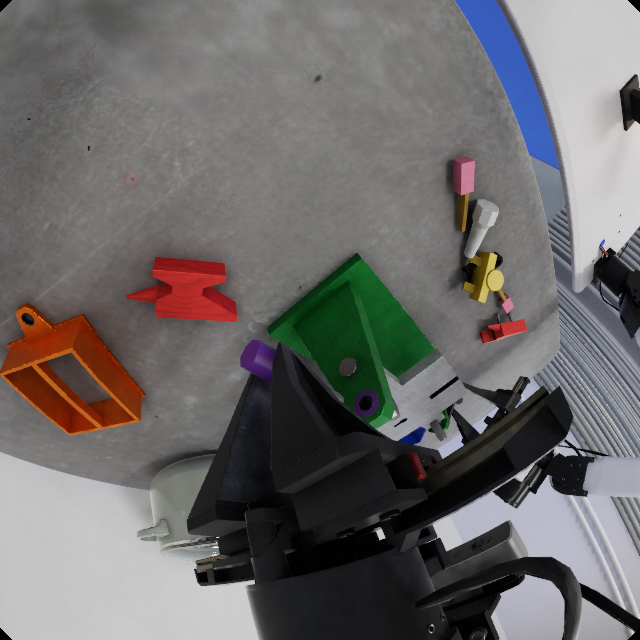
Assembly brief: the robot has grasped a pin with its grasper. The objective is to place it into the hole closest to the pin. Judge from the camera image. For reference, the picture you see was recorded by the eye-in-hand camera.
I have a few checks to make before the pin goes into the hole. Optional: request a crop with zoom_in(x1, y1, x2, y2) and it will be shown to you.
zoom_in(300, 360, 400, 460)
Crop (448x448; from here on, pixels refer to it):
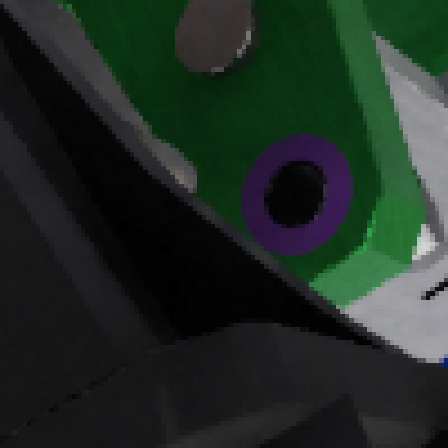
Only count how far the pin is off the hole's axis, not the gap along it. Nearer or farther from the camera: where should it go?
farther
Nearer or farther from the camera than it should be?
nearer
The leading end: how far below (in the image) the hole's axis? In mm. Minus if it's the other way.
5.5
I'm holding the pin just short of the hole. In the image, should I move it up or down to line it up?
up
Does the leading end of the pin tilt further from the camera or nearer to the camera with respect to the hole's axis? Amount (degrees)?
Can't tell exactly from this view: probably between 20.0° nearer and 16.0° further. I'd look again from closer, or from another side.
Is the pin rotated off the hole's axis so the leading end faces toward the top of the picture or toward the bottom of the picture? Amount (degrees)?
Unclear from this view: somewhere between 23.0° up and 13.0° down. I'd look again from closer, or from another side.
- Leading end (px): x=179, y=186
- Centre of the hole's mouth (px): x=296, y=194
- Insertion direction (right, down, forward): [0.60, 0.44, 0.67]
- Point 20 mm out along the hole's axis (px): x=223, y=159
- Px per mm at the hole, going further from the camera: 5.8
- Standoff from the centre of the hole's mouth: 29.6 mm
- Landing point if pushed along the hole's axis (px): x=294, y=235
